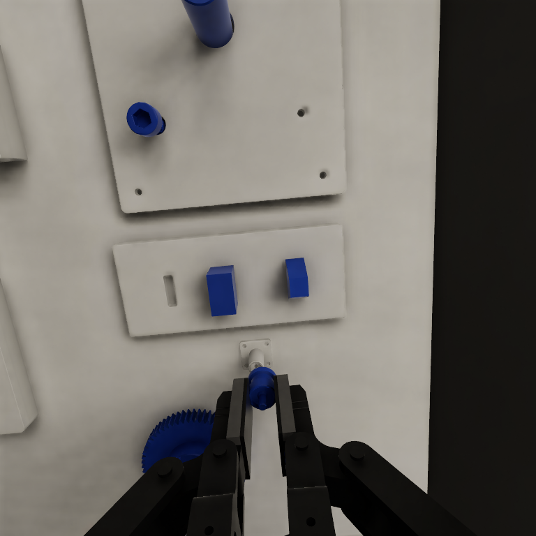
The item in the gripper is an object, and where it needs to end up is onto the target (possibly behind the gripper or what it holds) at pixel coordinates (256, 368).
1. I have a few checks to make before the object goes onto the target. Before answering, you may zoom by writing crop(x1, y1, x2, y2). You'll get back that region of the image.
crop(210, 330, 310, 430)
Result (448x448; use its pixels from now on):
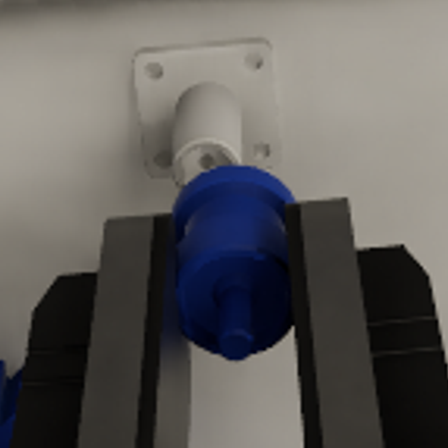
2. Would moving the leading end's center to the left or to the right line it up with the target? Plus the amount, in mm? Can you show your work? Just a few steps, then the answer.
Leading end at (235, 220), target at (207, 171)
Gap along the axis ≈ 10.9 mm
Pushed straight on, it lands at (234, 170)
Its miss has a component of 27.3 px to the right
Scale that way ≈ 8.5 px/mm
Offset = 27.3 / 8.5 = 3.2 mm
Answer: left, 3.2 mm
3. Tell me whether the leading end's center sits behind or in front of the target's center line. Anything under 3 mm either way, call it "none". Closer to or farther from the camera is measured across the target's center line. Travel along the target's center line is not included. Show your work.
Leading end at (235, 220), target at (207, 171)
Gap along the axis ≈ 10.9 mm
Pushed straight on, it lands at (234, 170)
Its miss has a component of 1.2 px toward the viewer
Scale that way ≈ 7.65 px/mm
Offset = 1.2 / 7.65 = 0.2 mm
Answer: none
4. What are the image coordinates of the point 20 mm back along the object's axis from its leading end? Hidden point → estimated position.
(235, 331)
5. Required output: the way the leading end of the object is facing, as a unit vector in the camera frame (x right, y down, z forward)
[-0.02, -0.26, 0.97]
